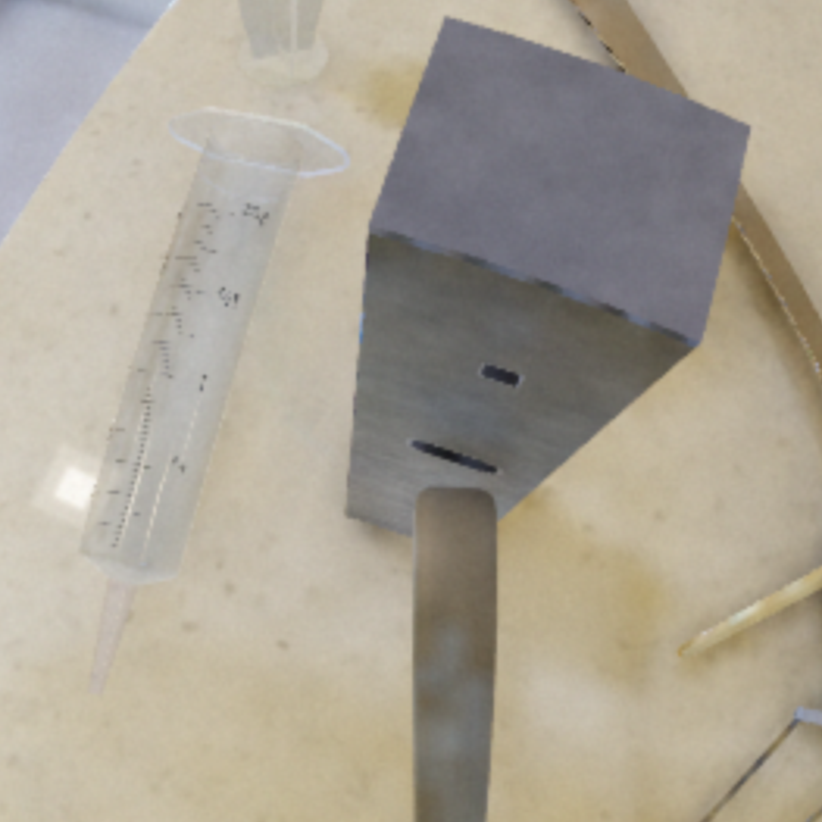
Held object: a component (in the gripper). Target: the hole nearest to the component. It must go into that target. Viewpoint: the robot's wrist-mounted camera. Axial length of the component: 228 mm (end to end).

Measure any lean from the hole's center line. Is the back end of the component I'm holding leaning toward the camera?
Yes.
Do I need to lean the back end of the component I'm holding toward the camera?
No.
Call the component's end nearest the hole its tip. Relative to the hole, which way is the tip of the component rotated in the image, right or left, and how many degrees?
Left, 16 degrees
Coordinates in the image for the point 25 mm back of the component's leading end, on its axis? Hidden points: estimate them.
[454, 625]
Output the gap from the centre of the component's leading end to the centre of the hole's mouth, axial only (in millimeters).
7 mm
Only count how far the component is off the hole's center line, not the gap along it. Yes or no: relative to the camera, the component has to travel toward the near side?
No
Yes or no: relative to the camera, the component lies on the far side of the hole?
No
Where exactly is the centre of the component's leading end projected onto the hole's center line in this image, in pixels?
[442, 493]
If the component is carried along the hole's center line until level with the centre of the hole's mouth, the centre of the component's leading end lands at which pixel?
[467, 449]
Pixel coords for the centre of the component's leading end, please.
[455, 487]
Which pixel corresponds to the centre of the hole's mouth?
[454, 457]
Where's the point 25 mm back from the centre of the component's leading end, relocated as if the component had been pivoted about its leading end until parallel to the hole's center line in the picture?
[413, 619]
